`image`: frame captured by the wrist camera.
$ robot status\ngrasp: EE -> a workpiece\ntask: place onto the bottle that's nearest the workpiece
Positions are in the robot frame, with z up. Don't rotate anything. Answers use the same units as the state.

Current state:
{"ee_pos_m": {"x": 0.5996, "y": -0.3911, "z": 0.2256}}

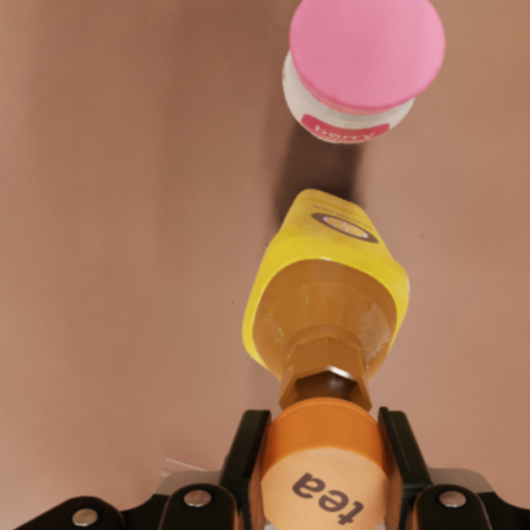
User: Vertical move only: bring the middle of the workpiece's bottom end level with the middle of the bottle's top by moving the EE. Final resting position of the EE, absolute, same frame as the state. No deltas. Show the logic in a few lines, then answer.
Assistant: Now at {"x": 0.5996, "y": -0.3911, "z": 0.2256}
Move by {"x": 0.0000, "y": 0.0000, "z": -0.0103}
x: 0.5996 + 0.0000 = 0.5996
y: -0.3911 + 0.0000 = -0.3911
z: 0.2256 - 0.0103 = 0.2153
Answer: {"x": 0.5996, "y": -0.3911, "z": 0.2153}
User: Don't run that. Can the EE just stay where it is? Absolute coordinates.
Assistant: {"x": 0.5996, "y": -0.3911, "z": 0.2256}
